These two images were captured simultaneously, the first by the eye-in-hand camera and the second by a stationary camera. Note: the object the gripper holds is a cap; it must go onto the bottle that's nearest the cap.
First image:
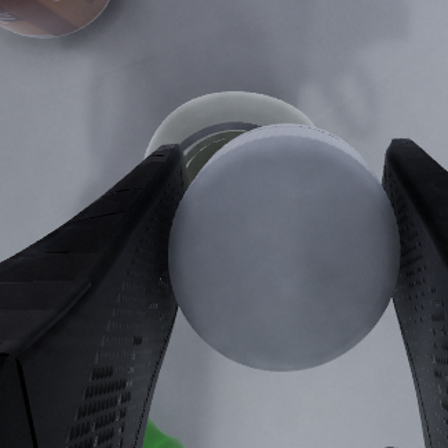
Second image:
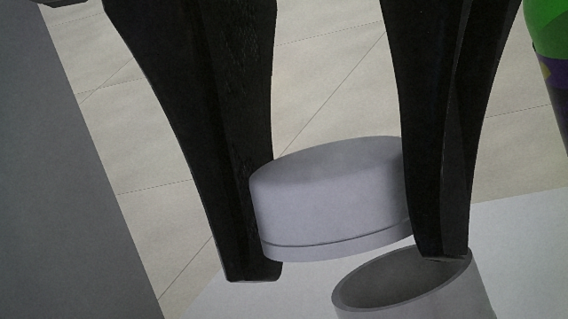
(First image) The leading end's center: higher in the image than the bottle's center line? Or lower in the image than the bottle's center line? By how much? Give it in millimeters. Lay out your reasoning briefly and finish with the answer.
Leading end at (286, 226), bottle at (234, 202)
Gap along the axis ≈ 11.4 mm
Pushed straight on, it lands at (283, 218)
Its miss has a component of 16.6 px down in the image
Scale that way ≈ 4.96 px/mm
Offset = 16.6 / 4.96 = 3.3 mm
Answer: 3.3 mm lower
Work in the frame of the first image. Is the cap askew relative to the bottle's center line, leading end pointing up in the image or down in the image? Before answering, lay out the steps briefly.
Leading end at (286, 226)
10 mm back along its center line: (286, 241)
If it were straight, that would be at (290, 234)
The difference has a component of 7.3 px down in the image
At about 5.97 px/mm, that's 7.3 / 5.97 = 1.2 mm
Its rear end leans asin(1.2 / 10) = 7° that way, so its leading end points up in the image
Answer: Up
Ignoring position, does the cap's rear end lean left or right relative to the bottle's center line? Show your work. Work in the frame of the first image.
Leading end at (286, 226)
10 mm back along its center line: (286, 241)
If it were straight, that would be at (290, 234)
The difference has a component of 4.7 px left
At about 5.74 px/mm, that's 4.7 / 5.74 = 0.8 mm
Its rear end leans asin(0.8 / 10) = 5° that way, so its leading end points right
Answer: Left
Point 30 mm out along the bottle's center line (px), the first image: (230, 222)
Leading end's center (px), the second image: (347, 232)
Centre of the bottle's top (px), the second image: (401, 275)
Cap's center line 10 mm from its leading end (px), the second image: (337, 190)
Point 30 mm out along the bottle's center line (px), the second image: (358, 155)
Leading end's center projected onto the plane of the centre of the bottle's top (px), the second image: (363, 277)
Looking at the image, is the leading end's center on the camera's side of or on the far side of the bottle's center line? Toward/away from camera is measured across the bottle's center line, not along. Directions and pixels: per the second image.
Far side
